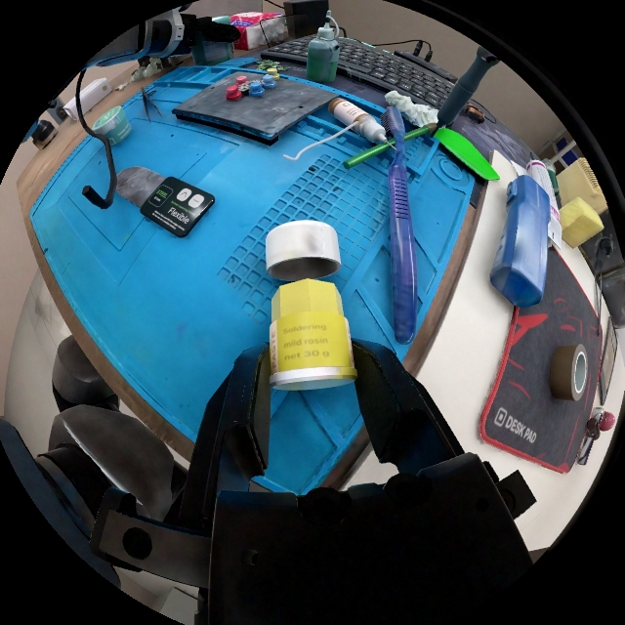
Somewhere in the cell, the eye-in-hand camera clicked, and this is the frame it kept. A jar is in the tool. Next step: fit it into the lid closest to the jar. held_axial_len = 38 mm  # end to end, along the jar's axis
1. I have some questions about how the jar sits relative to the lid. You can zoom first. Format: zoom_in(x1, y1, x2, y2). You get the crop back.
zoom_in(190, 240, 370, 420)
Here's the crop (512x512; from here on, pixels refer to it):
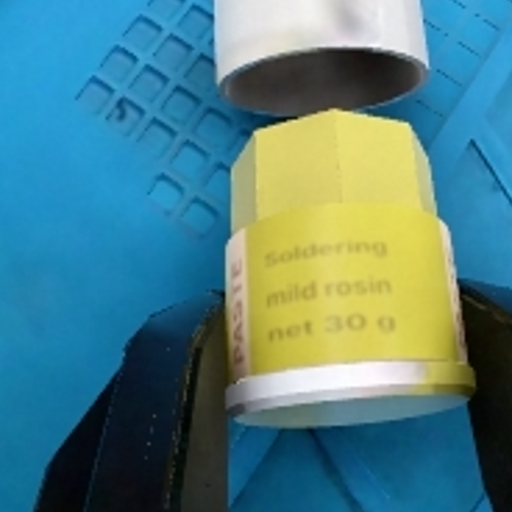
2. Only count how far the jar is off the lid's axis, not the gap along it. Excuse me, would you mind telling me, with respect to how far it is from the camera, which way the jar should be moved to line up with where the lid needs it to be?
Farther from the camera
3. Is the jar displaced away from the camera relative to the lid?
No
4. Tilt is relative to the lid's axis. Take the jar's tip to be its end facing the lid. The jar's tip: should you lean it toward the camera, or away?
toward
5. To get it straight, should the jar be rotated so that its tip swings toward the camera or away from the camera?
Toward the camera
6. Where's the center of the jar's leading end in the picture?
(330, 163)
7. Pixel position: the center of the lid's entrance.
(323, 86)
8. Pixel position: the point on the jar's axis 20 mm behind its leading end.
(341, 286)
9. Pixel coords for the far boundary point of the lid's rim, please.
(325, 113)
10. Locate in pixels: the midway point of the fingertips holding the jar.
(338, 298)
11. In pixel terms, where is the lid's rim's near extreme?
(320, 50)
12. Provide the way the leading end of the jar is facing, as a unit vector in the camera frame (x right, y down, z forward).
[-0.09, -0.91, 0.41]
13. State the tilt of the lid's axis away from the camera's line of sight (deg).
71.6
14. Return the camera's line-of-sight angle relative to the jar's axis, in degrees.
62.0
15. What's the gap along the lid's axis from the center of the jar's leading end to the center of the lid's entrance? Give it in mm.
13.3 mm
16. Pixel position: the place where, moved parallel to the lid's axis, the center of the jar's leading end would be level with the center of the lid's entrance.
(323, 81)
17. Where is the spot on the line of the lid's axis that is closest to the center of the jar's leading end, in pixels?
(330, 166)
